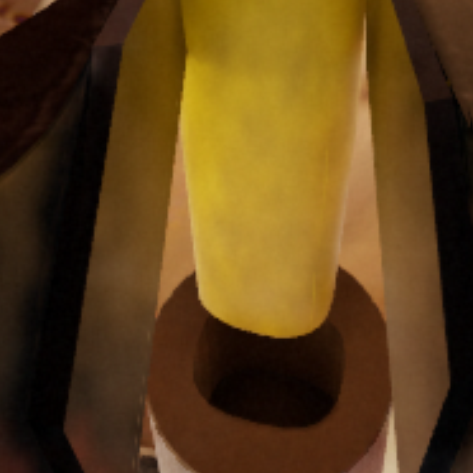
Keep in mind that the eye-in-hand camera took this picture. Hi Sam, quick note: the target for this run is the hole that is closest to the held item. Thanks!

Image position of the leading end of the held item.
(266, 297)
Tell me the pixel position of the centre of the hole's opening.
(269, 360)
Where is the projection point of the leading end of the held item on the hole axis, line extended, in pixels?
(268, 333)
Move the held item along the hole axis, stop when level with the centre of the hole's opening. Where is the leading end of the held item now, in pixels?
(267, 324)
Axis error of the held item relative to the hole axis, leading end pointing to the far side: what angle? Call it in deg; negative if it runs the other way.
0
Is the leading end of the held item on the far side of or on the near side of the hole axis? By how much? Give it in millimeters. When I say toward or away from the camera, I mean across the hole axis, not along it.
Far side, 6 mm
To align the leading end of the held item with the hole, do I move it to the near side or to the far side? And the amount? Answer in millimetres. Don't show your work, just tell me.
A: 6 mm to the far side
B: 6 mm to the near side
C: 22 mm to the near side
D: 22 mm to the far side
B
